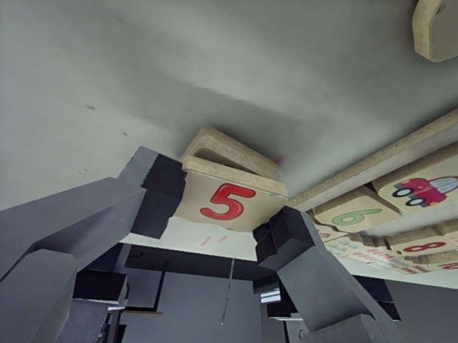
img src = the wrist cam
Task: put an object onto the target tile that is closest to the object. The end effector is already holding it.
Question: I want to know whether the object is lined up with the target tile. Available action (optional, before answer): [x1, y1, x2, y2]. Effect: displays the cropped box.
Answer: [130, 80, 330, 280]
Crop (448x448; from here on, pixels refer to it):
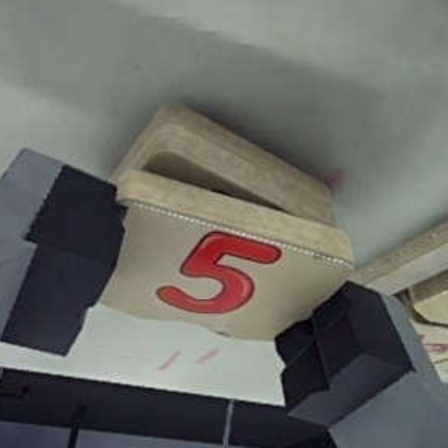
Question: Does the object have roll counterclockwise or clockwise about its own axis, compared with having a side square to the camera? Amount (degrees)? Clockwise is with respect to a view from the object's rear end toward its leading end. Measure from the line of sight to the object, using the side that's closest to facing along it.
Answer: 17 degrees clockwise
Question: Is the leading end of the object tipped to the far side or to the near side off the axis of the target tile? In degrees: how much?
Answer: 5 degrees to the far side
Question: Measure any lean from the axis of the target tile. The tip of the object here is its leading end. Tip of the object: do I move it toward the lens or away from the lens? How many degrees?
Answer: Toward the lens, 5°
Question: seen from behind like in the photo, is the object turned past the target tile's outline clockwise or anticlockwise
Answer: anticlockwise
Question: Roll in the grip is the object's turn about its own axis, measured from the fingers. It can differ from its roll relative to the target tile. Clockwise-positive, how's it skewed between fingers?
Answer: -9°
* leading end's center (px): [213, 257]
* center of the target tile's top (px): [211, 242]
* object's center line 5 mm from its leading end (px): [212, 283]
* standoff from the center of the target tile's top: 3.0 mm
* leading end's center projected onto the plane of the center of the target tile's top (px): [214, 242]
